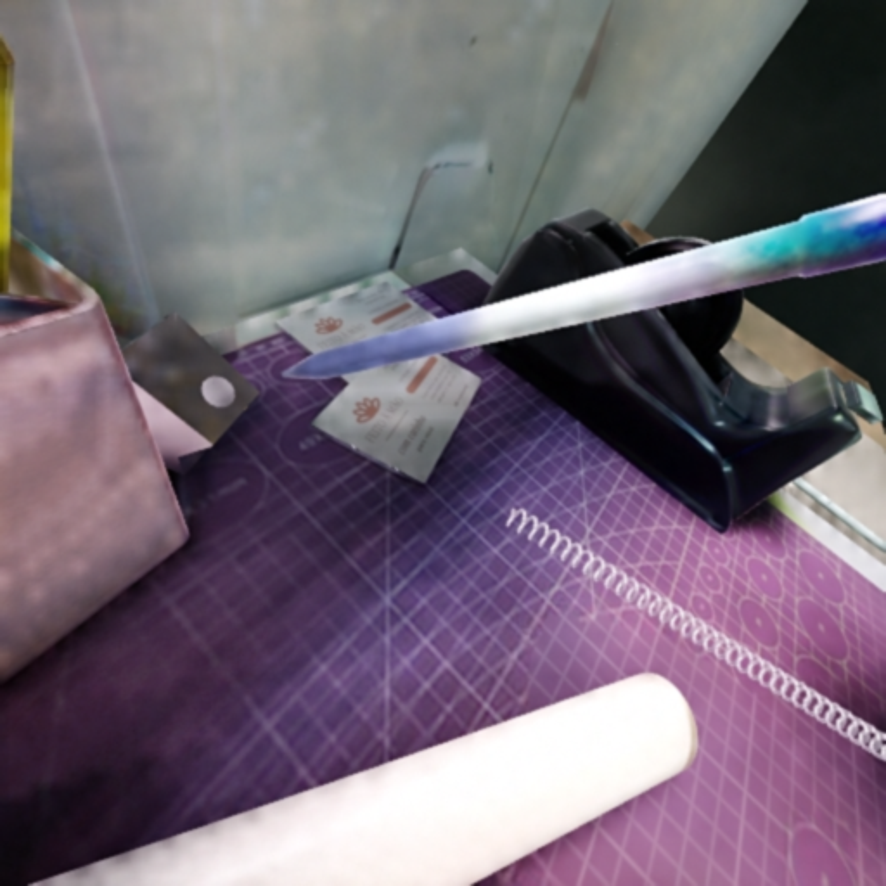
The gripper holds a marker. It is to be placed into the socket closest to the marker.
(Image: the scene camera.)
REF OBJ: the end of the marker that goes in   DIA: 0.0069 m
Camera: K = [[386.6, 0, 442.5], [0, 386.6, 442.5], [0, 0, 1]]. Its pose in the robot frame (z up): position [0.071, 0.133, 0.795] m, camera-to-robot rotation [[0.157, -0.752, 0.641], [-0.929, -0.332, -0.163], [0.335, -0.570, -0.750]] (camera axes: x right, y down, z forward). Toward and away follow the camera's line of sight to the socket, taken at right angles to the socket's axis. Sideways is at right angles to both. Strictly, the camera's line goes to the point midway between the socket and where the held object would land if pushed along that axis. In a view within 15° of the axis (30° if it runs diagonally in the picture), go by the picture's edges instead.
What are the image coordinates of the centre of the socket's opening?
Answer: [218, 391]

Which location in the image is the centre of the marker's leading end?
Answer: [284, 374]

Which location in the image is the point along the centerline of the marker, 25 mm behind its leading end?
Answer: [349, 358]

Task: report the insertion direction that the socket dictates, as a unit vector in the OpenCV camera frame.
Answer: [-0.81, 0.15, 0.57]

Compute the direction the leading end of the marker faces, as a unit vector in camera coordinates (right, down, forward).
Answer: [-0.86, 0.07, 0.51]

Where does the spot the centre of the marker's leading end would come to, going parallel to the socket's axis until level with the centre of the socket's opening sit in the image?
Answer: [223, 401]

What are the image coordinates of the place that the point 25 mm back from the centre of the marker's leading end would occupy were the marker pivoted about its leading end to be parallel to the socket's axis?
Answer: [343, 348]

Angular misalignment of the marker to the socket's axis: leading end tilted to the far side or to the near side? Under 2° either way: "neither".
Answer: neither

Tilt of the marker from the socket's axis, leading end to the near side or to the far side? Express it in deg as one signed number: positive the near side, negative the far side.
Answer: 1.3

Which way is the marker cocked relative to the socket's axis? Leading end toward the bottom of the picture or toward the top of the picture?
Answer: up

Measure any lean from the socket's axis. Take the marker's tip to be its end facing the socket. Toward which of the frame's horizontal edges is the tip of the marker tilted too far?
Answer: Toward the top edge

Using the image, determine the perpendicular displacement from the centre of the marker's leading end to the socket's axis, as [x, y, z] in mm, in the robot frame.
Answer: [1.6, 2.2, 2.0]

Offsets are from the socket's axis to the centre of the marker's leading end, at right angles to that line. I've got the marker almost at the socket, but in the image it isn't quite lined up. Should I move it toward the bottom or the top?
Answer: top

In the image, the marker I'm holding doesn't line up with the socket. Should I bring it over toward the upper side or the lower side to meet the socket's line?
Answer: upper

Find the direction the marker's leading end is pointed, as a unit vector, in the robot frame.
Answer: [0.14, 0.69, -0.71]
